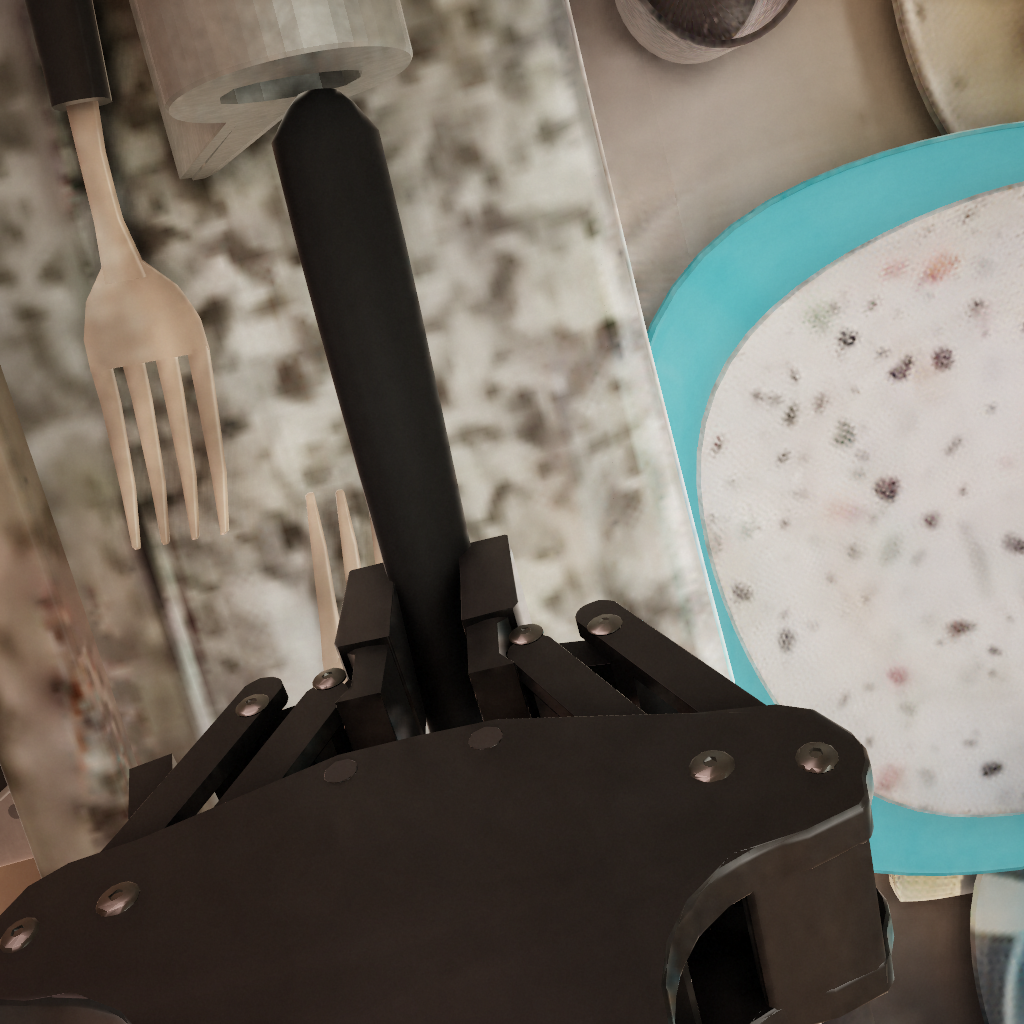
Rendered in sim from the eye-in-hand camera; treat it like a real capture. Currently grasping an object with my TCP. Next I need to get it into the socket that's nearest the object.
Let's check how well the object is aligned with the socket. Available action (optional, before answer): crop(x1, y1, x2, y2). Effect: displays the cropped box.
crop(130, 10, 600, 480)
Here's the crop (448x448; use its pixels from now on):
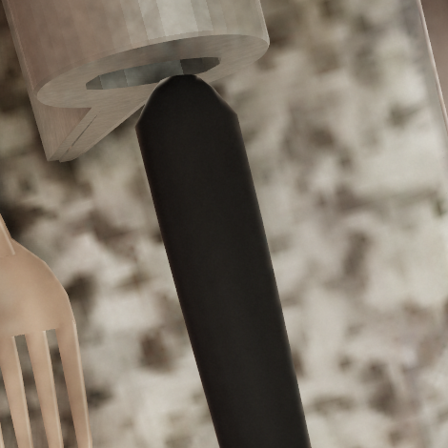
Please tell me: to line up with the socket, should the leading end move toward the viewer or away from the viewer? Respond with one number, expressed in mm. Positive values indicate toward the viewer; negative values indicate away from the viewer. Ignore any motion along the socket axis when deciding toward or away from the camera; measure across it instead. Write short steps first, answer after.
Leading end at (178, 86), socket at (154, 73)
Gap along the axis ≈ 1.8 mm
Pushed straight in, it lands at (174, 75)
Its miss has a component of 6.1 px away from the viewer
Scale that way ≈ 1.42 px/mm
Offset = 6.1 / 1.42 = 4.3 mm
So: +4.3
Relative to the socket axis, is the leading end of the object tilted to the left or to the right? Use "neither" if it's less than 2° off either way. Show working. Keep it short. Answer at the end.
Leading end at (178, 86)
50 mm back along its center line: (253, 393)
If it were straight, that would be at (259, 395)
The difference has a component of 5.7 px to the left
At about 6.31 px/mm, that's 5.7 / 6.31 = 0.9 mm
Its back end leans asin(0.9 / 50) = 1° that way, so its leading end points to the right
So: neither
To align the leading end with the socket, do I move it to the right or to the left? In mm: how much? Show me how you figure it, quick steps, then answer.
Leading end at (178, 86), socket at (154, 73)
Gap along the axis ≈ 1.8 mm
Pushed straight in, it lands at (174, 75)
Its miss has a component of 19.5 px to the right
Scale that way ≈ 6.49 px/mm
Offset = 19.5 / 6.49 = 3.0 mm
So: Left, 3.0 mm
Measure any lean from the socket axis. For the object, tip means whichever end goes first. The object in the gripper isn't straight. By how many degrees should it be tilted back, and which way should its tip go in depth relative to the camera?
14°, tip toward the camera
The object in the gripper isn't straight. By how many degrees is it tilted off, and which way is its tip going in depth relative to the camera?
14°, tip away from the camera
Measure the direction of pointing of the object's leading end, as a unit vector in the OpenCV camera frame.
[-0.24, -0.97, 0.07]
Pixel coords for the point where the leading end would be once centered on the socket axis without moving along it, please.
(157, 85)
